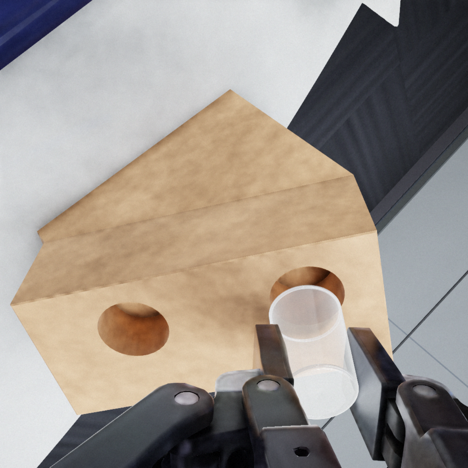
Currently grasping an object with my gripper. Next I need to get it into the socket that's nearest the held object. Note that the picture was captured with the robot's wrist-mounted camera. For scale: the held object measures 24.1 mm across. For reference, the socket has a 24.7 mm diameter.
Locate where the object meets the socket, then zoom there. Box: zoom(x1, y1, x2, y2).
zoom(190, 230, 420, 460)
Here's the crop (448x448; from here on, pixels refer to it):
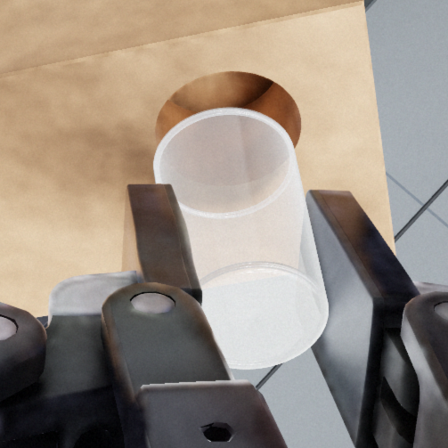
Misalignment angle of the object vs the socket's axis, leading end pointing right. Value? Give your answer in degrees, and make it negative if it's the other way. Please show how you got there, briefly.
Leading end at [224, 163]
30 mm back along its center line: [248, 298]
If it were straight, that would be at [246, 298]
The difference has a component of 2.5 px right
At about 6.89 px/mm, that's 2.5 / 6.89 = 0.4 mm
Its tail end leans asin(0.4 / 30) = 1° that way, so its leading end points left
Answer: -1
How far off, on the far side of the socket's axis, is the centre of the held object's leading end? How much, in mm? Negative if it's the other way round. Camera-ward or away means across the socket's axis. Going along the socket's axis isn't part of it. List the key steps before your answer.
Leading end at [224, 163], socket at [227, 130]
Gap along the axis ≈ 2.2 mm
Pushed straight in, it lands at [222, 155]
Its miss has a component of 23.4 px farther from the camera
Scale that way ≈ 4.53 px/mm
Offset = 23.4 / 4.53 = 5.2 mm
Answer: 5.2
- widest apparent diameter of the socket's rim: 147 px
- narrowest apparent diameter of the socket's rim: 113 px
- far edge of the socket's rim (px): [237, 184]
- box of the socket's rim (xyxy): [154, 71, 300, 185]
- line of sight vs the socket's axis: 39 degrees
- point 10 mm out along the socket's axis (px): [234, 169]
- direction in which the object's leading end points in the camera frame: [-0.01, -0.53, 0.85]
